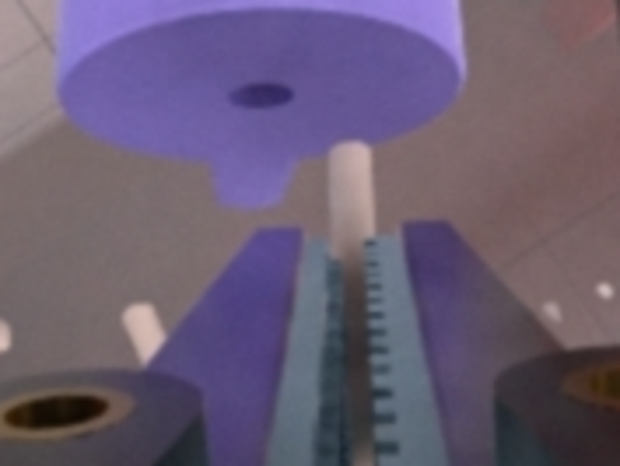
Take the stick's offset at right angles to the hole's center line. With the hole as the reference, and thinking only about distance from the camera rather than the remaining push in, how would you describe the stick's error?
Closer to the camera than the target

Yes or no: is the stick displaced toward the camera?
Yes

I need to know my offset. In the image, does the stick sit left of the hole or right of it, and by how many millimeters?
Right of it, 8.7 mm

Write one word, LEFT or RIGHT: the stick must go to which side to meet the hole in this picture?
LEFT
